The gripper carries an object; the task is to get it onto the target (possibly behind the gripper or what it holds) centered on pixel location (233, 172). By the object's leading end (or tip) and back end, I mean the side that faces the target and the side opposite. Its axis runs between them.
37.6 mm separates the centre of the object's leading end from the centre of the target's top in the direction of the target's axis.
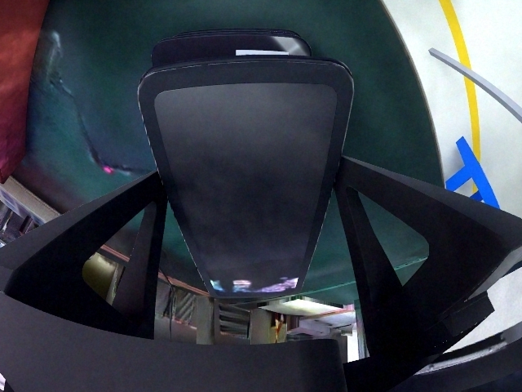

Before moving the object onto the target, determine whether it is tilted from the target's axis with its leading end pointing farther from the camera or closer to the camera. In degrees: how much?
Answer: 8.0 degrees farther
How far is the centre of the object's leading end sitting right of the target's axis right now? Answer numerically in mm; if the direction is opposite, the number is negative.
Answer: 15.3
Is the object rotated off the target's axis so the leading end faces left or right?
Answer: left
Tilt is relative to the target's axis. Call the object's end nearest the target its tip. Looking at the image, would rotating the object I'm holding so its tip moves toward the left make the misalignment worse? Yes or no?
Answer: Yes
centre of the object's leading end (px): x=251, y=226
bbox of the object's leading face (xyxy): [135, 60, 355, 291]
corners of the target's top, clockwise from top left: x=146, y=41, x=315, y=37, x=281, y=241, x=199, y=235
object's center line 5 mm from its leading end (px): x=251, y=234
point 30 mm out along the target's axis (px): x=225, y=210
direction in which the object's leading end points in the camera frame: [-0.06, -0.68, 0.73]
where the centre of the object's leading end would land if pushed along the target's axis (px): x=257, y=176
